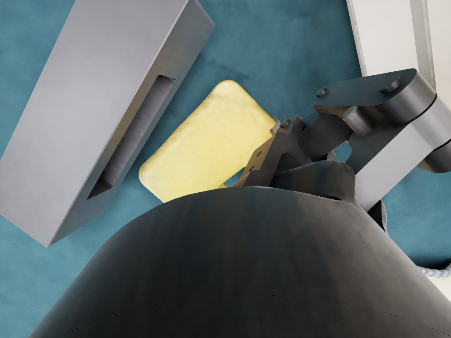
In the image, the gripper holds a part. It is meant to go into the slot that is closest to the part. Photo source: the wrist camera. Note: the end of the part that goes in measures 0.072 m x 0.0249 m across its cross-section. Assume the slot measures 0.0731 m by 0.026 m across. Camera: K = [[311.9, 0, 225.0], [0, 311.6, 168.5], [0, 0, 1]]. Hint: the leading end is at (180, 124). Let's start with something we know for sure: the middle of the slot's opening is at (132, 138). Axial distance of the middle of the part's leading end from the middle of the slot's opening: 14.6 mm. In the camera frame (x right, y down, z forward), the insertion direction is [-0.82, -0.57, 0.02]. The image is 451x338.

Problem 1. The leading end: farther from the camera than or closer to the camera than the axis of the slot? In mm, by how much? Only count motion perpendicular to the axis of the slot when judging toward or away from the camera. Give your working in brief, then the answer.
Leading end at (180, 124), slot at (132, 138)
Gap along the axis ≈ 14.6 mm
Pushed straight in, it lands at (158, 108)
Its miss has a component of 3.9 px farther from the camera
Scale that way ≈ 0.59 px/mm
Offset = 3.9 / 0.59 = 6.6 mm
=> 6.6 mm farther
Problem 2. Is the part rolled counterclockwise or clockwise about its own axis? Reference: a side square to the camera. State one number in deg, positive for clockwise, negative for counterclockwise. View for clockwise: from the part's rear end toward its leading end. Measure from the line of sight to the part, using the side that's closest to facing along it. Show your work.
Across its leading end, its midline runs from (142, 165) to (222, 78)
Square to the camera, that would run from (139, 168) to (221, 79)
So it's rolled about 13° counterclockwise
=> -13
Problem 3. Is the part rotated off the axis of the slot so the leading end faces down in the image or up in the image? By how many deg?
7° up
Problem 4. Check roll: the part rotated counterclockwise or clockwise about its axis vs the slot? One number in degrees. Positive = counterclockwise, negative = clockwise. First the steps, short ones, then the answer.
Across its leading end, its midline runs from (142, 165) to (222, 78)
Matched to the slot, that would run from (142, 165) to (222, 78)
So it's rolled about 0°
=> 0
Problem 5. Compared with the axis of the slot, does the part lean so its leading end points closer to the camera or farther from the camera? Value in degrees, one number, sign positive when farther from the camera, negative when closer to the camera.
-11
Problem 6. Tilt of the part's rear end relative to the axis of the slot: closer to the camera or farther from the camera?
farther
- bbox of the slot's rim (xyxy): [85, 74, 176, 200]
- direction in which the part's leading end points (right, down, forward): [-0.72, -0.67, -0.17]
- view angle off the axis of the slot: 72°
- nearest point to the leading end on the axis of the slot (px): (155, 154)
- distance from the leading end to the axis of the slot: 21.9 mm
